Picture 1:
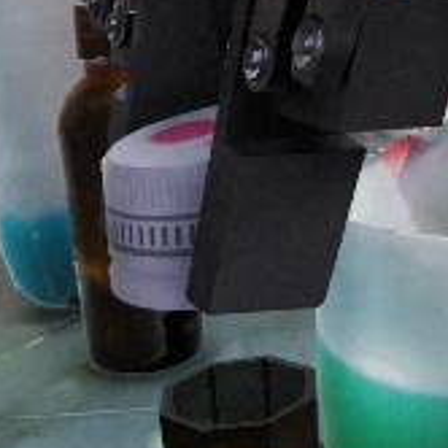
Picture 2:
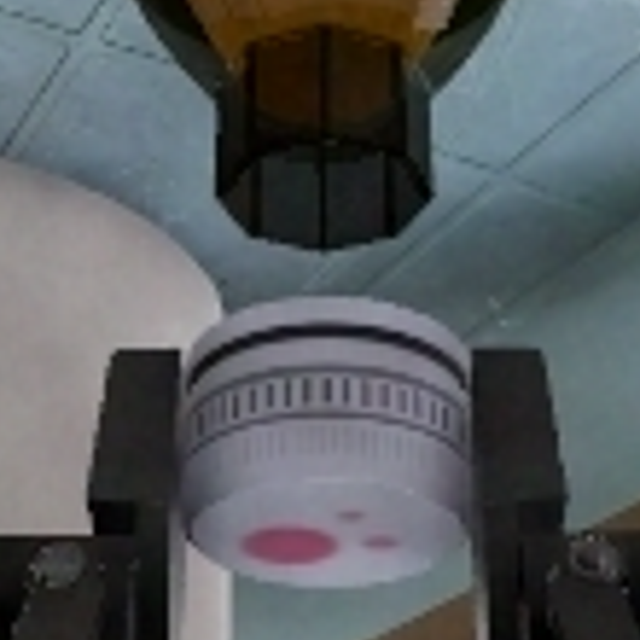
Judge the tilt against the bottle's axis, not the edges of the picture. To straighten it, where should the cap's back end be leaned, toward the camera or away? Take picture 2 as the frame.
It should be leaned away from the camera.
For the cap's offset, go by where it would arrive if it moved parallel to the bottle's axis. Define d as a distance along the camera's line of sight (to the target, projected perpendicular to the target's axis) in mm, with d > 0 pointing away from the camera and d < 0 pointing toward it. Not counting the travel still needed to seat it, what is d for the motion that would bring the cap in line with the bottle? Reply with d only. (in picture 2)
-1.7
